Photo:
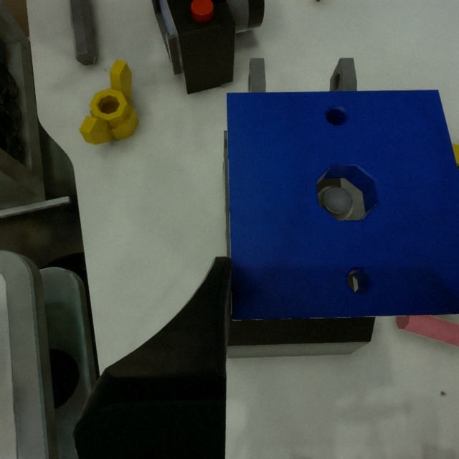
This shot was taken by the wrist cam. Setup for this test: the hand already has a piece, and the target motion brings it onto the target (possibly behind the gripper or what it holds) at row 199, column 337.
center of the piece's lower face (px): (336, 203)
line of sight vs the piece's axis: 28 degrees
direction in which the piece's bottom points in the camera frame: [-0.01, 0.28, 0.96]
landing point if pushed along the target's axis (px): (334, 204)
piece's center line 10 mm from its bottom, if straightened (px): (345, 194)
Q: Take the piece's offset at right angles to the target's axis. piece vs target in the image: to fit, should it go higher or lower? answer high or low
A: high
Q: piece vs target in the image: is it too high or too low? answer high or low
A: low
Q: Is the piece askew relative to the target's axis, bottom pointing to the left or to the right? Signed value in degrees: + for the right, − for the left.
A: 1
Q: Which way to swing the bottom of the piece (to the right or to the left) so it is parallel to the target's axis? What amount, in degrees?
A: left, 1 degree
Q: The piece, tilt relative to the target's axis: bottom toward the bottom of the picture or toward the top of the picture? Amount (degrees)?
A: down, 1 degree
